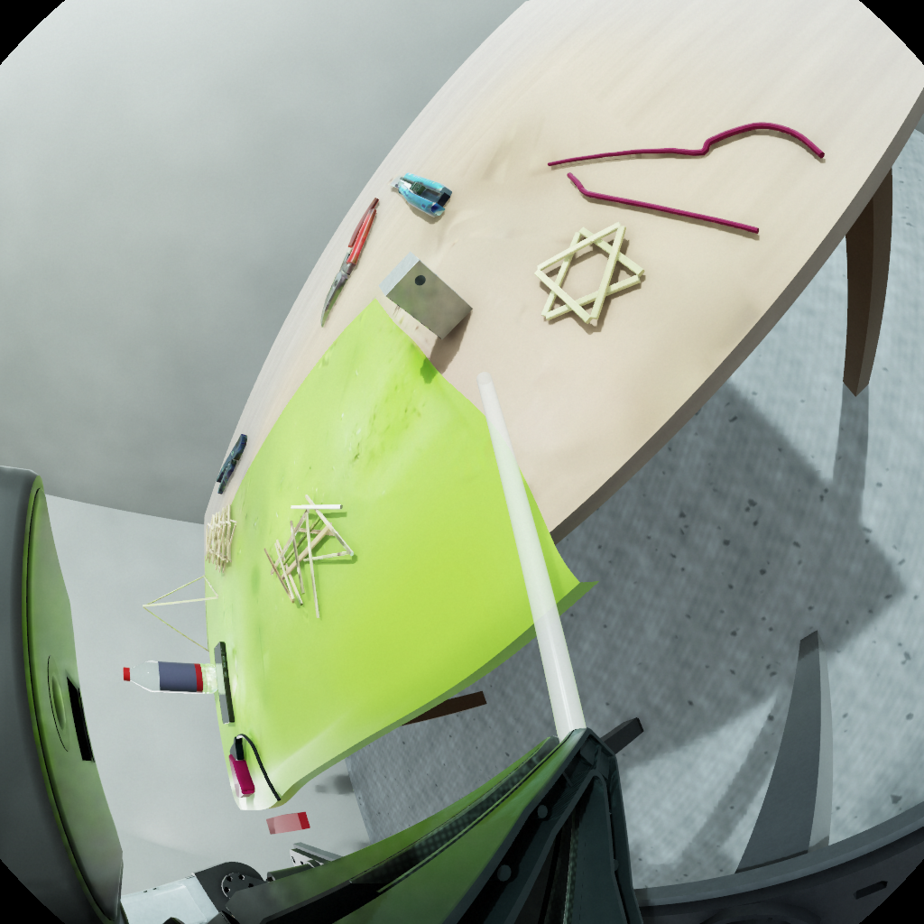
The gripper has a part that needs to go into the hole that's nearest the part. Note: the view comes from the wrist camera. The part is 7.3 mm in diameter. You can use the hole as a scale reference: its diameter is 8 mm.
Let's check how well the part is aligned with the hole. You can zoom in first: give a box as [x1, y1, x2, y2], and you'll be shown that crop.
[310, 270, 540, 500]
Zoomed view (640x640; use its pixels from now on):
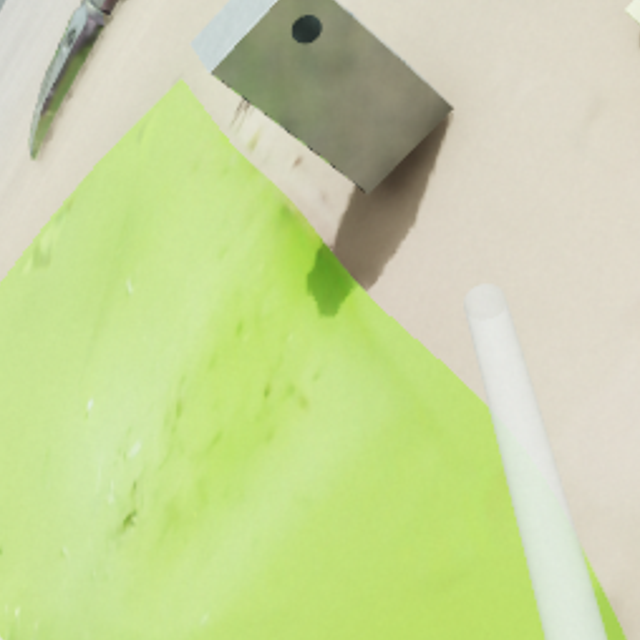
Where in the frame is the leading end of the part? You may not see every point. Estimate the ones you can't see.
(484, 302)
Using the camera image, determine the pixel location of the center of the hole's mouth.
(306, 29)
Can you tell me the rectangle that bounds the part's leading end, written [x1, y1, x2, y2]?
[463, 284, 506, 320]
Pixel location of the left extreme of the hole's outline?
(291, 32)
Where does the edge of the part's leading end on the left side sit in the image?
(463, 304)
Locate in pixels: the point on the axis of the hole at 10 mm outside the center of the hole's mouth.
(319, 43)
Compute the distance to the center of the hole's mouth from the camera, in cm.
30.4 cm
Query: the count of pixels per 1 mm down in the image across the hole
3.5
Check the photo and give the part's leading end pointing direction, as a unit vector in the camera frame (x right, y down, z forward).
[-0.11, -0.69, 0.71]
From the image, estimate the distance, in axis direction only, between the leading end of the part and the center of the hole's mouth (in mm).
124.7 mm
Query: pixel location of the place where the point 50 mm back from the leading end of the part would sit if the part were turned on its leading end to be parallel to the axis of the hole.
(632, 498)
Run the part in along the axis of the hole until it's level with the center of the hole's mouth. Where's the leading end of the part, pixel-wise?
(272, 35)
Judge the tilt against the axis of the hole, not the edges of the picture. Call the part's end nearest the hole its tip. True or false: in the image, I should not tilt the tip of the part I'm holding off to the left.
False
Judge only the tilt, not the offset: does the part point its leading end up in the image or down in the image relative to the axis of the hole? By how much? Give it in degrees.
down, 4 deg
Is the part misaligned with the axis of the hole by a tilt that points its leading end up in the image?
no
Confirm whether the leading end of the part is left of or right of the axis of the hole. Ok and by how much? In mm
left, 9.0 mm
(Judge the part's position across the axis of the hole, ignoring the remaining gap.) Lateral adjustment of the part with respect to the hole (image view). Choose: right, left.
Right
